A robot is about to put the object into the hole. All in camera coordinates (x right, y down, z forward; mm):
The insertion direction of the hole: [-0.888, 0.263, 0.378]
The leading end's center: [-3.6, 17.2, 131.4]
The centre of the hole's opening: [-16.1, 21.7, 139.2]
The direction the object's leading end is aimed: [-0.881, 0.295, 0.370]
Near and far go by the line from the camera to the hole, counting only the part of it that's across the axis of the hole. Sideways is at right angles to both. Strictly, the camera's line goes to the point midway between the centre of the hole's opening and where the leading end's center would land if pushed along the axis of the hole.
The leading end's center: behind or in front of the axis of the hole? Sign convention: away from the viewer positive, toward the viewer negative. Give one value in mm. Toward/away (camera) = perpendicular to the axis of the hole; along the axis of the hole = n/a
-2.3

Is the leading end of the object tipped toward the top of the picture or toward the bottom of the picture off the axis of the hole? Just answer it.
down

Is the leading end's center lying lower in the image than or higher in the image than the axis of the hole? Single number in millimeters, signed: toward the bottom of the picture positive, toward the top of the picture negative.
-0.4
